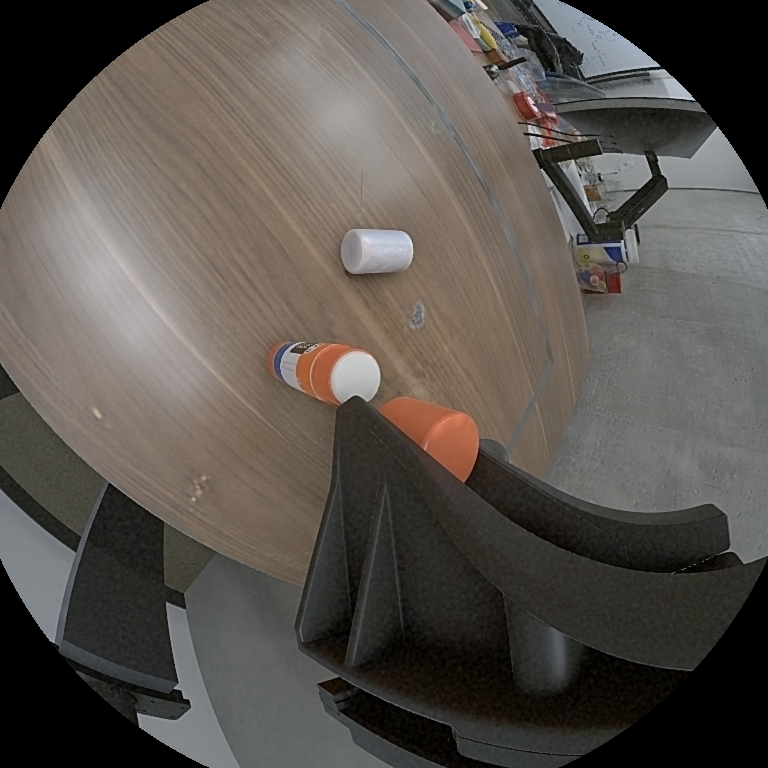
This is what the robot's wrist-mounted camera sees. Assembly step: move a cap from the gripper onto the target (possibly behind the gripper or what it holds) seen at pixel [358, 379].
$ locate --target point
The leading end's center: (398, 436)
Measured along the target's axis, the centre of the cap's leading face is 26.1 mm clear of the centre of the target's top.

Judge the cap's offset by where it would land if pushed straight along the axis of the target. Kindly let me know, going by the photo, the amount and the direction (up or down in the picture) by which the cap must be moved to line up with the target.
Up, 14.6 mm

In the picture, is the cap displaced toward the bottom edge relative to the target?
Yes

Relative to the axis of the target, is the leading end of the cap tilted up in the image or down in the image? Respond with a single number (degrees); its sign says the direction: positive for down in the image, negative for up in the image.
0

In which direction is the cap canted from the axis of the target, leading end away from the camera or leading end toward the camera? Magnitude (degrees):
0°

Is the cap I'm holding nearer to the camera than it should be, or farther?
It's farther than it should be.

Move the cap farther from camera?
No
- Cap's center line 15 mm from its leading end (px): (430, 449)
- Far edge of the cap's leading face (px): (424, 442)
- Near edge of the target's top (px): (335, 370)
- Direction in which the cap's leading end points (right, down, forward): [-0.59, -0.15, 0.79]
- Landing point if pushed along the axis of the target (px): (358, 417)
